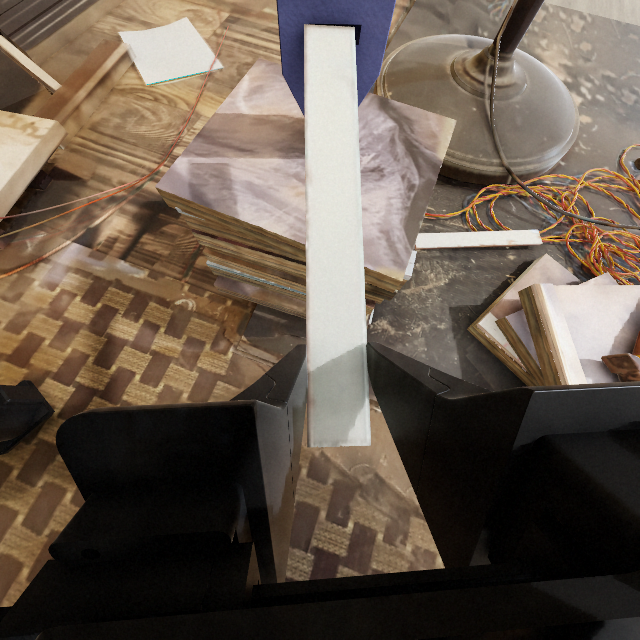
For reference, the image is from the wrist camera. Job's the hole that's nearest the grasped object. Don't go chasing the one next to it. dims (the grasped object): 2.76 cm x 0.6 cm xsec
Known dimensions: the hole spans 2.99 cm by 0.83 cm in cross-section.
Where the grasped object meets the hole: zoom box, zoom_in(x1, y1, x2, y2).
zoom_in(200, 0, 420, 220)
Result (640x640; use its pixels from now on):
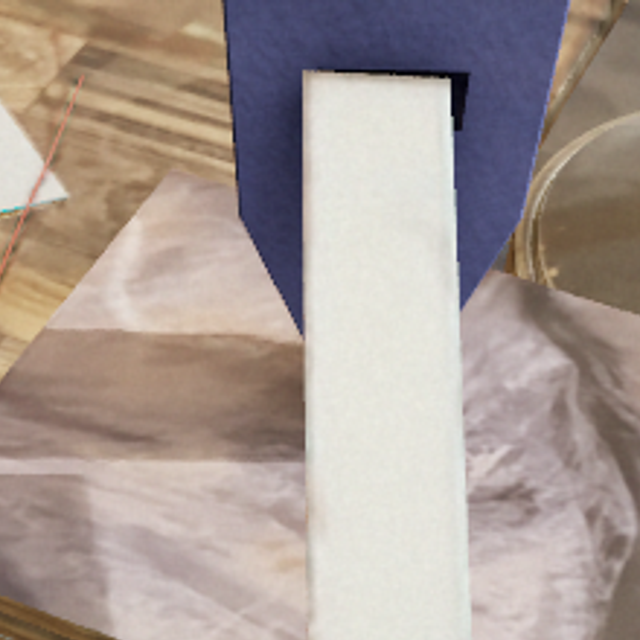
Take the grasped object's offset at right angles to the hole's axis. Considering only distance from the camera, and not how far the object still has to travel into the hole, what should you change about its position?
Move it farther from the camera
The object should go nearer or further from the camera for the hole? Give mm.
Further, 5 mm.
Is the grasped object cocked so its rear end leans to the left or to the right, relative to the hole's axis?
left
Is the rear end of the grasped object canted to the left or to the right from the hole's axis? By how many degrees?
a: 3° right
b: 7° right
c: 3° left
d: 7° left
d
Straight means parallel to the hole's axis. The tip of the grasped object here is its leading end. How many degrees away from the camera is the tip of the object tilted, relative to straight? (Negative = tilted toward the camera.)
-9°
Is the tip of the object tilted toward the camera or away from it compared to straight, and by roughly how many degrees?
Toward the camera, 9°
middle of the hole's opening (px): (391, 100)
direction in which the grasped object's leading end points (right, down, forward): [-0.02, -0.99, 0.12]
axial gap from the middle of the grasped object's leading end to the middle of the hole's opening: 7 mm
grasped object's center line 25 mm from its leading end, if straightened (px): (389, 177)
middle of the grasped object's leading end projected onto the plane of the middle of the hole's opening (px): (371, 73)
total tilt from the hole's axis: 11°
